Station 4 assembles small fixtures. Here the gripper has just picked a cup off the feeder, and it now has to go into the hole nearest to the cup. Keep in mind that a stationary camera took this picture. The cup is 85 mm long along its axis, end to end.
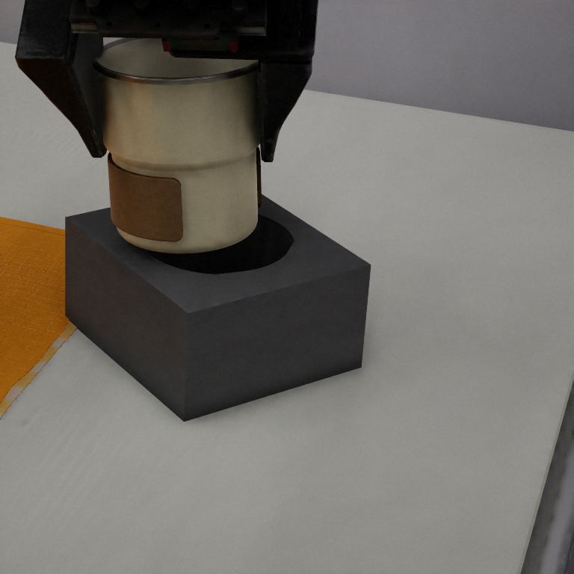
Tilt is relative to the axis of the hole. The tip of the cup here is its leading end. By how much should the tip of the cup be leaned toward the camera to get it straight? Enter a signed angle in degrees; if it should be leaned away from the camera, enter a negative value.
-3°
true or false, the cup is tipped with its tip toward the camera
true
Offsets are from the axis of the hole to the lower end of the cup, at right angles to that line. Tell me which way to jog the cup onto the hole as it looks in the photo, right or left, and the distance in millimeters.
Right, 14.3 millimeters
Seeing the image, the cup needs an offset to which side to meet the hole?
The right
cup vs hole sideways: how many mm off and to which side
14.3 mm, left
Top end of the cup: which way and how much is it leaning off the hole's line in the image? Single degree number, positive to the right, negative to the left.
-4°
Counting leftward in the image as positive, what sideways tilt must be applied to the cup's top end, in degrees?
-4°
